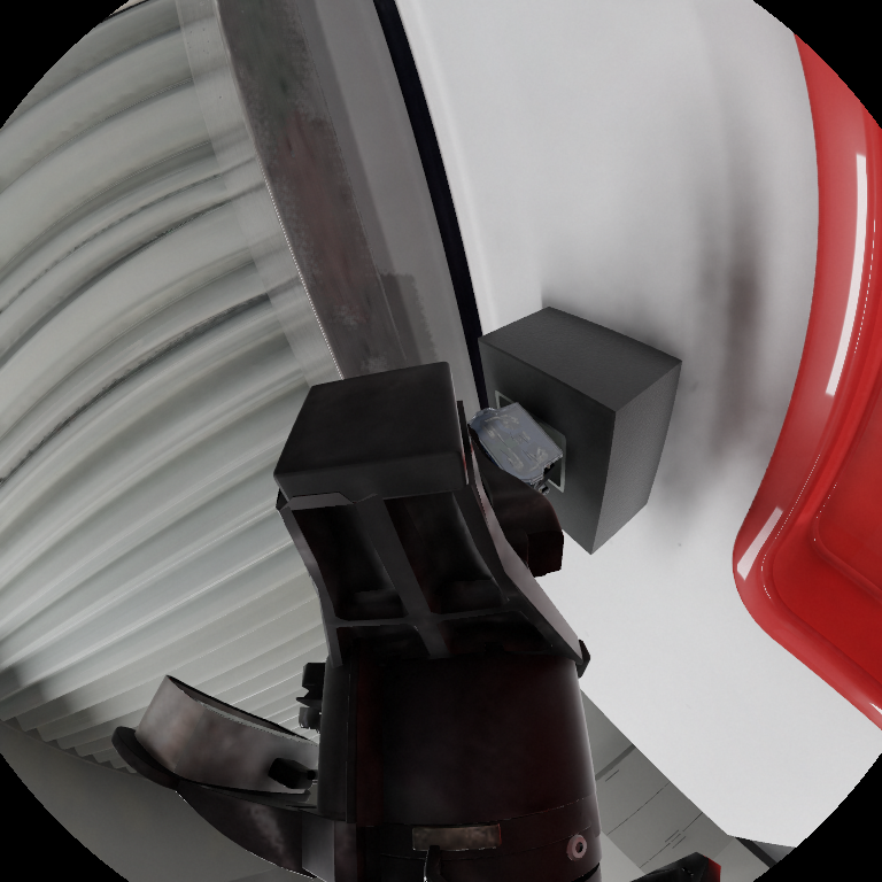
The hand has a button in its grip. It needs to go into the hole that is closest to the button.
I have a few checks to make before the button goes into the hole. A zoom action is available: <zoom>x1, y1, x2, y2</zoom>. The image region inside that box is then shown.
<zoom>450, 370, 610, 530</zoom>
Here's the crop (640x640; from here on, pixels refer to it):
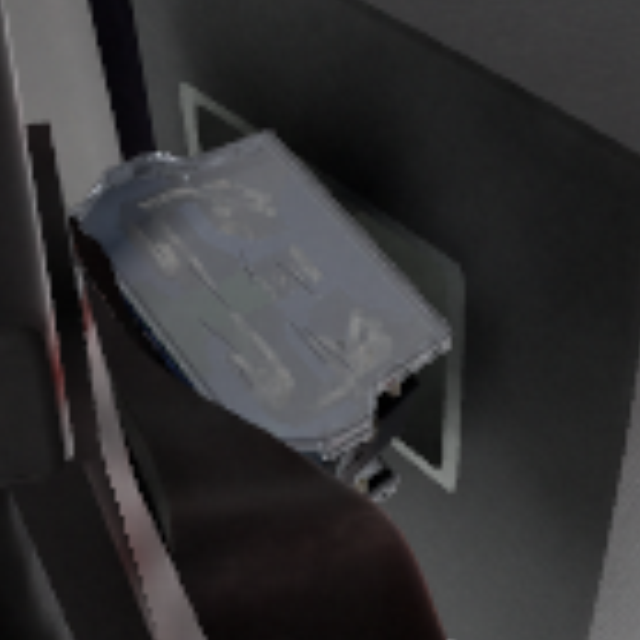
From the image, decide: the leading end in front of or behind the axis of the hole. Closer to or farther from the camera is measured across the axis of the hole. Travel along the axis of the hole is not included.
in front
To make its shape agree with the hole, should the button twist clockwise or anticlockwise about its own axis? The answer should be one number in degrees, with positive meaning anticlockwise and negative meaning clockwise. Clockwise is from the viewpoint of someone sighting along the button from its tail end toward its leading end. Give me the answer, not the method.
12.9
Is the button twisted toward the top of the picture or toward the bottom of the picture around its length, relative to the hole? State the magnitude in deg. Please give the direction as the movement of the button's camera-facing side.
down, 12.9°
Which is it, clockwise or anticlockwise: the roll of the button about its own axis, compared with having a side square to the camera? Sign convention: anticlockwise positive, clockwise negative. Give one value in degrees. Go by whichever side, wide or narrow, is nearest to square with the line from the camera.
28.4
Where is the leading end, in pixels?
[337, 314]
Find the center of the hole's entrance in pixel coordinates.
[318, 284]
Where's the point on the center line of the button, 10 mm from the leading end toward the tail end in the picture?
[258, 353]
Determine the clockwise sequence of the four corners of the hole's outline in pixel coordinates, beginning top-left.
[192, 98], [447, 270], [442, 475], [218, 295]
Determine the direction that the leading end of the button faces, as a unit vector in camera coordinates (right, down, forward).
[0.88, -0.39, 0.26]
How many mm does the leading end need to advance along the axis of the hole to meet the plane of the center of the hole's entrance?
3.9 mm
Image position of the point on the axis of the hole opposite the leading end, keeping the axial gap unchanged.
[291, 302]
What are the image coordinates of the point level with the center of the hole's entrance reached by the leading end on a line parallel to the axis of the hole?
[365, 295]
